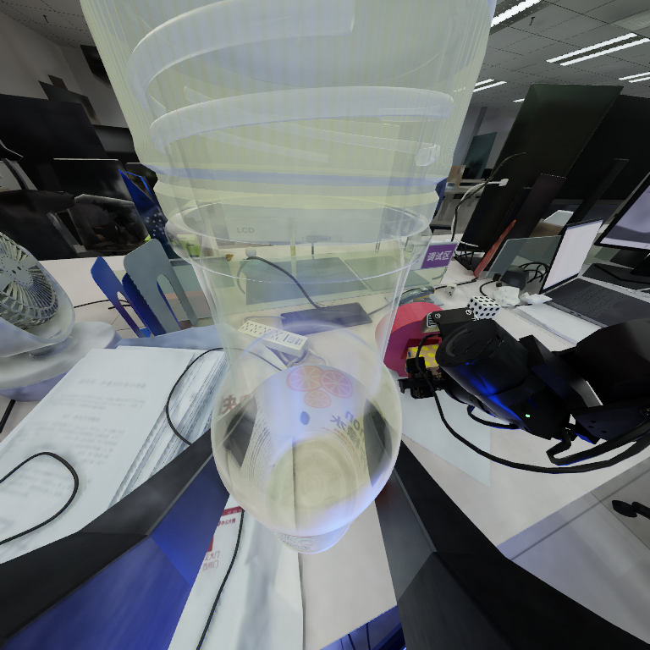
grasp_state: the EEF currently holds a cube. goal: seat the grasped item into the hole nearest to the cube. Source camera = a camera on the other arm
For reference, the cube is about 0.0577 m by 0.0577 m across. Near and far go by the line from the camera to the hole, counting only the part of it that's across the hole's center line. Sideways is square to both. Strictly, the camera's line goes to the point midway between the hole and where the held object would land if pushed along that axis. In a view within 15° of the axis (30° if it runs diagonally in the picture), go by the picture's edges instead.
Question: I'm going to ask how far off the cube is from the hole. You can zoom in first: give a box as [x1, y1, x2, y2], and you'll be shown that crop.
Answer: [380, 290, 480, 390]
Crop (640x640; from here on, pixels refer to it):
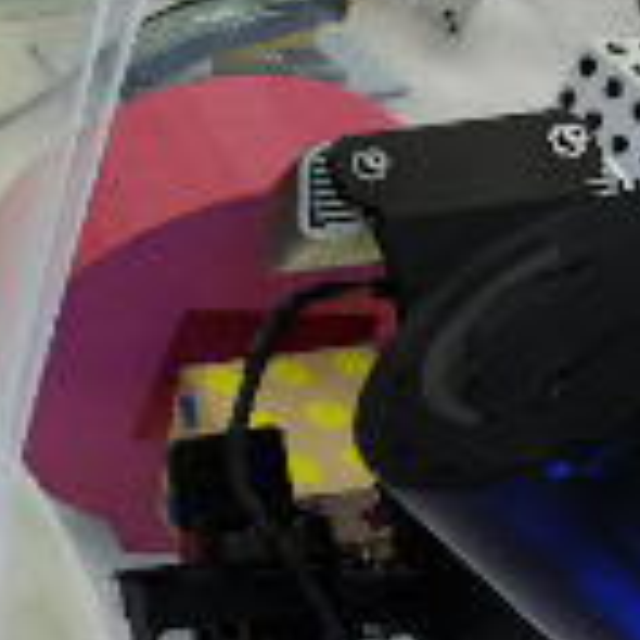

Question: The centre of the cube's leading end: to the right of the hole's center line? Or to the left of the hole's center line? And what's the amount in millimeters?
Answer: left, 3.9 mm

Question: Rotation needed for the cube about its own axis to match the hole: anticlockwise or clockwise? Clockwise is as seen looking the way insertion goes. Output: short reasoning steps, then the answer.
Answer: Across its leading end, its midline runs from (166, 441) to (349, 417)
Matched to the hole, that would run from (168, 433) to (346, 426)
So it's rolled about 7° anticlockwise
Answer: clockwise

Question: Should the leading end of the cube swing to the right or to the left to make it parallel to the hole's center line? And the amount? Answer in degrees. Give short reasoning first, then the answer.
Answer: Leading end at (258, 429)
30 mm back along its center line: (311, 496)
If it were straight, that would be at (295, 509)
The difference has a component of 19.7 px to the right
At about 3.74 px/mm, that's 19.7 / 3.74 = 5.3 mm
Its back end leans asin(5.3 / 30) = 10° that way, so its leading end points to the left
Answer: right, 10 degrees
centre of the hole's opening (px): (250, 381)
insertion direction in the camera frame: [0.01, -0.64, 0.77]
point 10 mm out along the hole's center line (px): (261, 405)
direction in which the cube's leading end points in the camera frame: [-0.09, -0.49, 0.87]
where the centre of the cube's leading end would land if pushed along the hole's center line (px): (246, 405)
